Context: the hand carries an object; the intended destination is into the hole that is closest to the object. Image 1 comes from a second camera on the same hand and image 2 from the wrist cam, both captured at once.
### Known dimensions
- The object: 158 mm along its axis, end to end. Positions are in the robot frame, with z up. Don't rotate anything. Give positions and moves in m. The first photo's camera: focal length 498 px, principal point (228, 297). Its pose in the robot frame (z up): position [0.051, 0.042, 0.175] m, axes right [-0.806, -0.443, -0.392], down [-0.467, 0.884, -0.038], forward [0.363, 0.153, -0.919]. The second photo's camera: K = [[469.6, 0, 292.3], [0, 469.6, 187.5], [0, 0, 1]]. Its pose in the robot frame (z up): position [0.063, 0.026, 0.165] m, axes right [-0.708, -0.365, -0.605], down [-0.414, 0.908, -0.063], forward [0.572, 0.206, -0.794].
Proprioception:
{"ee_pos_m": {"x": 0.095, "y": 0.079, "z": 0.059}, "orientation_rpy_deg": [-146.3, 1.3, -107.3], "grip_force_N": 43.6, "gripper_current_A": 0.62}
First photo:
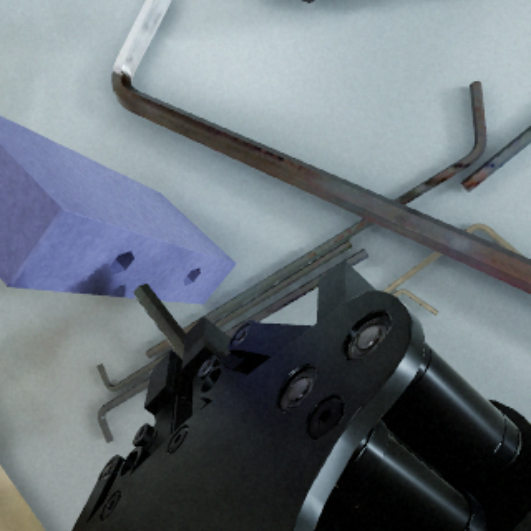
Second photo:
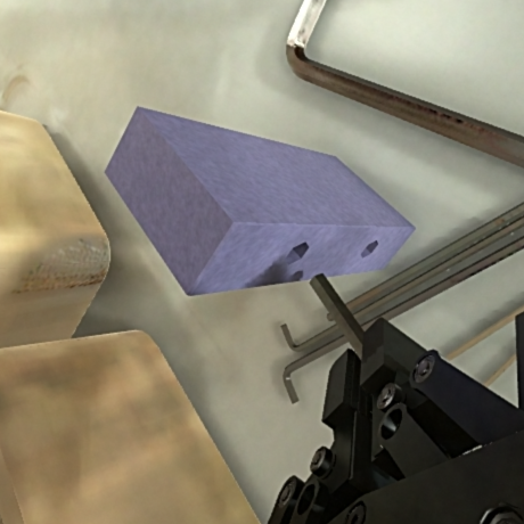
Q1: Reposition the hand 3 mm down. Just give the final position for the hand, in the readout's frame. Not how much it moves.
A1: {"x": 0.095, "y": 0.079, "z": 0.056}
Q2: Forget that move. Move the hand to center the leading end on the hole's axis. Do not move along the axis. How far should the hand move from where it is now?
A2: {"x": -0.001, "y": -0.003, "z": 0.005}
